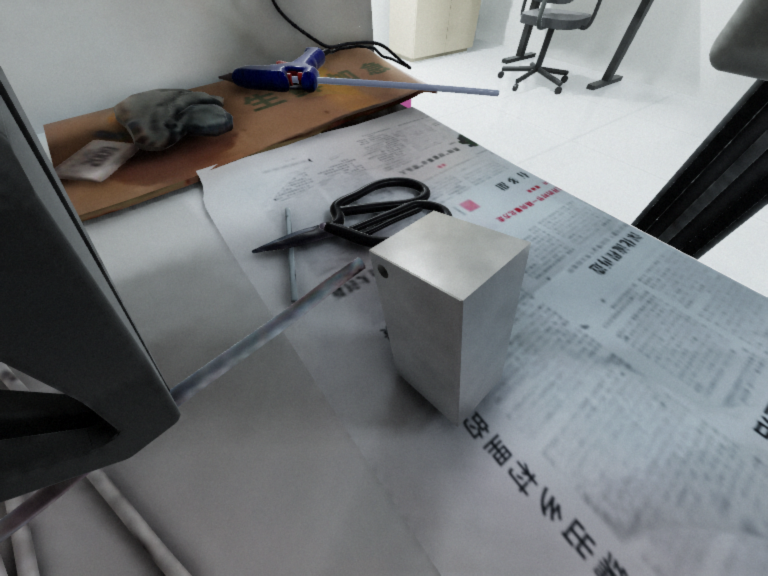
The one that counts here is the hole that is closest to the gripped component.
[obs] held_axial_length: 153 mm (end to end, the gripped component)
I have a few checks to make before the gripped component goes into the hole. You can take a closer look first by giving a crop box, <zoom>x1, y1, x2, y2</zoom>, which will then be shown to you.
<zoom>300, 200, 420, 320</zoom>
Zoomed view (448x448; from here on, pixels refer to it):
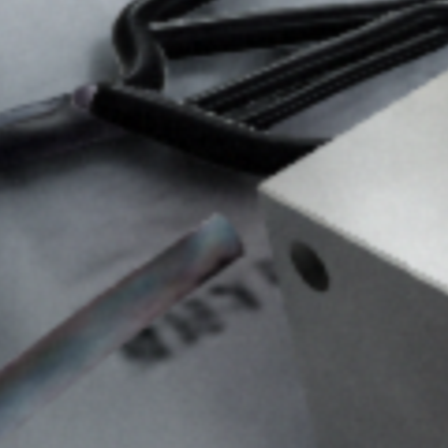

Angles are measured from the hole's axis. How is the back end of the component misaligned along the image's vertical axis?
Tilted down

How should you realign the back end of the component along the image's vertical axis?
Tilt it up

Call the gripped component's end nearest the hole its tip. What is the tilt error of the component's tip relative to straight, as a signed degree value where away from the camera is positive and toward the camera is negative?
-3°

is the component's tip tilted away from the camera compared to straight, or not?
no

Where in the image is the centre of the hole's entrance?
(309, 266)

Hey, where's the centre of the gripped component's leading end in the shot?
(230, 234)

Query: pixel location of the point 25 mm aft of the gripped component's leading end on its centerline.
(11, 397)

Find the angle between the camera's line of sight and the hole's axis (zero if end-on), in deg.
64°

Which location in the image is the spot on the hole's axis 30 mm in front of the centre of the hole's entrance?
(49, 439)

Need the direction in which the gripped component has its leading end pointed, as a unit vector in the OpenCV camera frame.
[0.72, -0.59, 0.35]

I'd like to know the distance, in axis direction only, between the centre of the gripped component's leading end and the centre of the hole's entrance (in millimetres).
5.7 mm

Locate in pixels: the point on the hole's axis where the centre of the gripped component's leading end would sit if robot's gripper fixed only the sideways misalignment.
(264, 296)

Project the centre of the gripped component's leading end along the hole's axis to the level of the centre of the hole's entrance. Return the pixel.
(276, 205)
